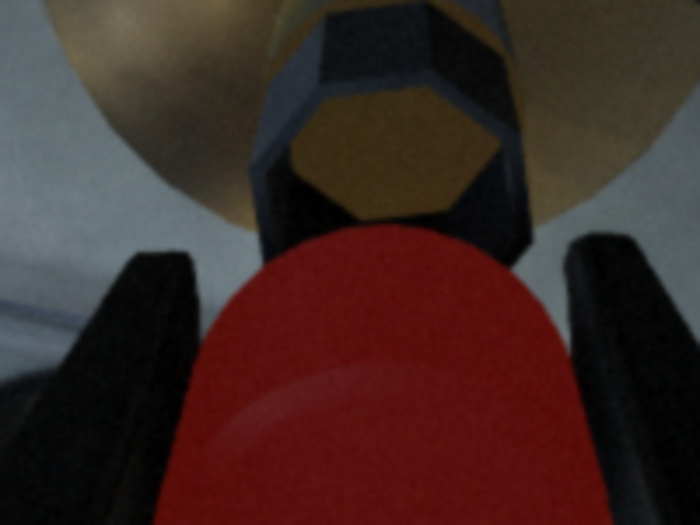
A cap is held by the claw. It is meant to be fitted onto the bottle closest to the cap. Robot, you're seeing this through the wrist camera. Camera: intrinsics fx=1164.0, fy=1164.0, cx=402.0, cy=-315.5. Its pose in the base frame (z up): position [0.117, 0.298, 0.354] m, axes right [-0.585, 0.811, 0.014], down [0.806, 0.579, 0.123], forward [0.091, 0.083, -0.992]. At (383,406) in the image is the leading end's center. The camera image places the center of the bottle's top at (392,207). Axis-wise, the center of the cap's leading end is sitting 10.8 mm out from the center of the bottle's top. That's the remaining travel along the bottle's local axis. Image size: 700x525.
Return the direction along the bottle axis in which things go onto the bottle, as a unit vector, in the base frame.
[0.00, 0.00, -1.00]
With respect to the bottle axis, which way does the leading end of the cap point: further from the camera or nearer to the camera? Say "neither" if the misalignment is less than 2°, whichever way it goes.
further
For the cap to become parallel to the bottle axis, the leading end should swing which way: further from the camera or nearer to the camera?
nearer
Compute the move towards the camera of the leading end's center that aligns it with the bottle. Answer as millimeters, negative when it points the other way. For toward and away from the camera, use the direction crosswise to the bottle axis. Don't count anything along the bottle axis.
11.0
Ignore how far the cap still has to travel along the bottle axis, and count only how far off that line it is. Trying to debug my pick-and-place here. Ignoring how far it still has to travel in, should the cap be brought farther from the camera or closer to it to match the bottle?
Closer
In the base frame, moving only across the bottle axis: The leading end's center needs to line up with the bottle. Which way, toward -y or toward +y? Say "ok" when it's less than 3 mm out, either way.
-y
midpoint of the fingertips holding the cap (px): (382,289)
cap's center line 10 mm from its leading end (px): (383,492)
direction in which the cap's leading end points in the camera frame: [-0.02, -0.01, 1.00]
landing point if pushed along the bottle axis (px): (383,319)
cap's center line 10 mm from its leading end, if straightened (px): (382,506)
